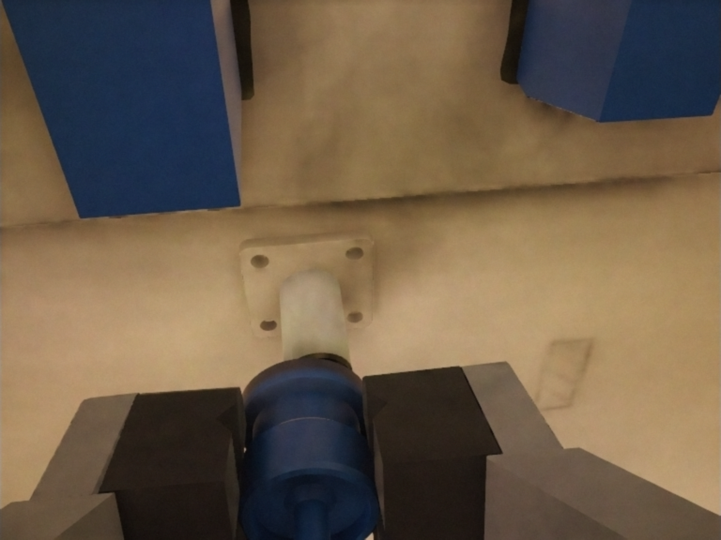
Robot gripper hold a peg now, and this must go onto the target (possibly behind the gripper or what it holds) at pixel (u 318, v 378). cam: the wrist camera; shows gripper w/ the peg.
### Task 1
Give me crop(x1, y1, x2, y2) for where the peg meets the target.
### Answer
crop(140, 130, 550, 540)
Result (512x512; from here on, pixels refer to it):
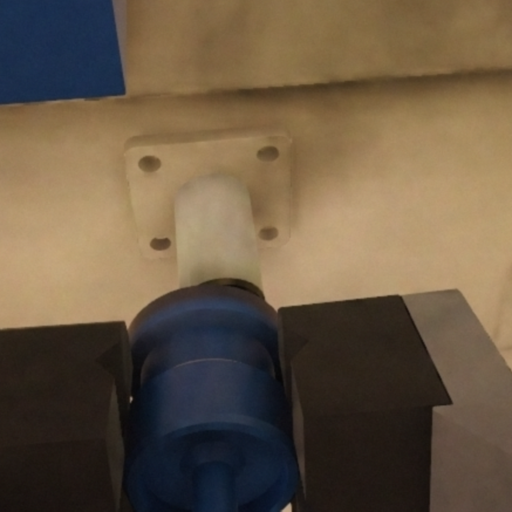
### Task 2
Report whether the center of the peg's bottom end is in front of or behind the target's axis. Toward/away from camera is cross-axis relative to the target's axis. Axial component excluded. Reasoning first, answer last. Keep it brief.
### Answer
Leading end at [206, 345], target at [223, 310]
Gap along the axis ≈ 6.7 mm
Pushed straight on, it lands at [201, 286]
Its miss has a component of 26.0 px toward the viewer
Scale that way ≈ 6.54 px/mm
Offset = 26.0 / 6.54 = 4.0 mm
Answer: In front
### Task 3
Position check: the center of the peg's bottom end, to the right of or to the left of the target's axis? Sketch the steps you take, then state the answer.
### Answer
Leading end at [206, 345], target at [223, 310]
Gap along the axis ≈ 6.7 mm
Pushed straight on, it lands at [201, 286]
Its miss has a component of 19.4 px to the left
Scale that way ≈ 10.5 px/mm
Offset = 19.4 / 10.5 = 1.8 mm
Answer: Left
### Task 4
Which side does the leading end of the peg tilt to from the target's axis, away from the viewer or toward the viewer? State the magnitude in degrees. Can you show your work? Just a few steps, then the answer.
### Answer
If it were straight, the peg would be seen about 55° from end-on
It's seen about 42° from end-on
Its tail end leans 55 - 42 = 13° toward the viewer, so its leading end points away from the viewer
Answer: 13 degrees away
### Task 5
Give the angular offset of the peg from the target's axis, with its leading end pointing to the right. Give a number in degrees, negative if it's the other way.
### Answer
1
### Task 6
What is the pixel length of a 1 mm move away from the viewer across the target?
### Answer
6.3
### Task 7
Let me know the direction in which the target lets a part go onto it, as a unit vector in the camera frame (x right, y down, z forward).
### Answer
[-0.12, -0.69, 0.72]
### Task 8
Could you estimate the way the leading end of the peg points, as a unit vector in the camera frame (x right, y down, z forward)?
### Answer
[-0.10, -0.51, 0.85]
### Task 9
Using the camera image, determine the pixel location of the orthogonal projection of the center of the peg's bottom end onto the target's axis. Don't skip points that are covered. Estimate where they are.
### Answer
[229, 368]
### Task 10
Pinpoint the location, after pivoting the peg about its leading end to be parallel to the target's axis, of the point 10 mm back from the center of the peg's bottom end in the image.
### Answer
[214, 448]
